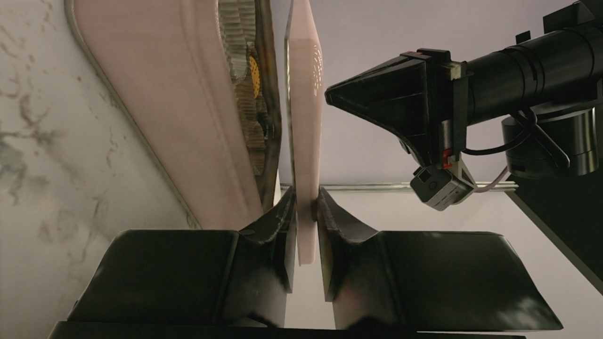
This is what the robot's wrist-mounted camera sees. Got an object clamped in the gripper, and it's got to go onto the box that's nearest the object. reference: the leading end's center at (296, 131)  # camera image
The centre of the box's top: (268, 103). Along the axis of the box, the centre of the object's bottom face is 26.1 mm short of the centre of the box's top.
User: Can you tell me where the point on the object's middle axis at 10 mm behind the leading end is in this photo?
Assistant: (306, 131)

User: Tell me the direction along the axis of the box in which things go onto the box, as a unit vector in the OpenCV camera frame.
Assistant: [-1.00, 0.00, 0.02]

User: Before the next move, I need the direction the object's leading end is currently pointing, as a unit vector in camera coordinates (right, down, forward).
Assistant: [-1.00, 0.02, 0.01]

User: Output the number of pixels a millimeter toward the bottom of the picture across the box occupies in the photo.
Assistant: 1.1

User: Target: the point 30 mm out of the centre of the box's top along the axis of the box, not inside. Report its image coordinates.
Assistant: (300, 103)

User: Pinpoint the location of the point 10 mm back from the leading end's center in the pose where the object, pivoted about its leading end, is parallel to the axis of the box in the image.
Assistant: (306, 131)

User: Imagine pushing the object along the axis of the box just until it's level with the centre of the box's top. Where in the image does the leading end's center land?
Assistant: (267, 131)

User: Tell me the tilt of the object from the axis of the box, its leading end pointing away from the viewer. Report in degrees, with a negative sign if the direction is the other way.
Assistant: -1

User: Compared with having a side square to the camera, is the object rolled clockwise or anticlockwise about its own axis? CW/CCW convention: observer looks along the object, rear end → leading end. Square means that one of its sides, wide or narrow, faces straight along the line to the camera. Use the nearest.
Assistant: anticlockwise

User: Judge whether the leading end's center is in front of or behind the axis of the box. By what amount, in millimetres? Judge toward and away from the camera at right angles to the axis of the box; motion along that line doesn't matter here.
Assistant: Hard to tell from this view: probably between 27.0 mm in front and 5.0 mm in front. A closer look or another angle would help.
